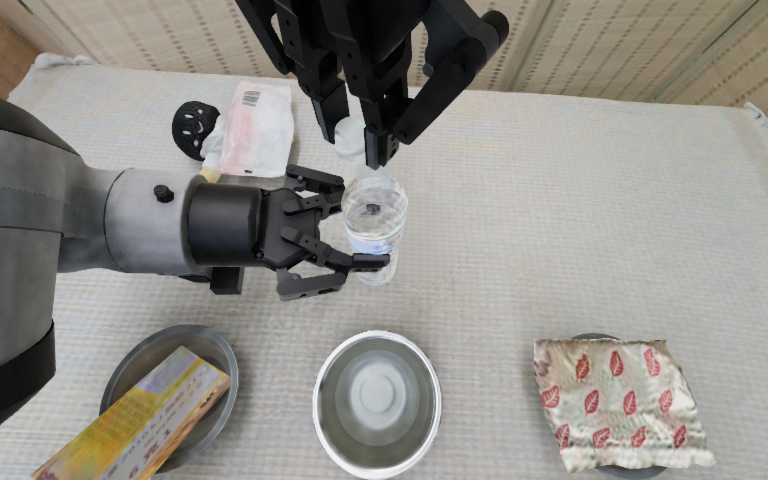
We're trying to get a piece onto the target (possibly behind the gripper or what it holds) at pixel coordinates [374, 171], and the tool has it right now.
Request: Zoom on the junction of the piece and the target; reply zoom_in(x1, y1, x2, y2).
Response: zoom_in(310, 110, 430, 230)
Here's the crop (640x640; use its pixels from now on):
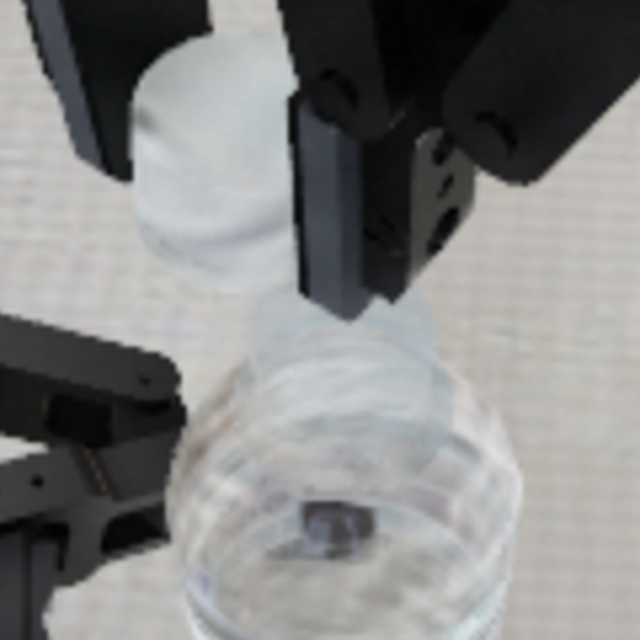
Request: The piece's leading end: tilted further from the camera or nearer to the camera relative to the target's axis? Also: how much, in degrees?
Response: Nearer, 6 degrees
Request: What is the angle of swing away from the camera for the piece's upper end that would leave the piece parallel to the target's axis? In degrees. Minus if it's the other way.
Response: -6
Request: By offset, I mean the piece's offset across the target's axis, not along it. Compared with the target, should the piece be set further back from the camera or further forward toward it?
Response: Further forward
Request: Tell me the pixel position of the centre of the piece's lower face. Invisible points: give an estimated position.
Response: (251,208)
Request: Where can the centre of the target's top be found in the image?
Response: (343,329)
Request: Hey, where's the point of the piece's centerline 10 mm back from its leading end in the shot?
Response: (252,146)
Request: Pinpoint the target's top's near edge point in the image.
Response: (348,407)
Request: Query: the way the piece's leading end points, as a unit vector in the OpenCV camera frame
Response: [-0.10, 0.49, 0.86]
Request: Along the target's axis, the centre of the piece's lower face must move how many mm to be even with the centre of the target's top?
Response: 10.2 mm
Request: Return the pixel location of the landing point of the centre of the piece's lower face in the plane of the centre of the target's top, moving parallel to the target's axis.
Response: (255,260)
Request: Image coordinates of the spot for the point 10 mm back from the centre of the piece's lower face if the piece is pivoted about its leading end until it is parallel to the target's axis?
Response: (246,152)
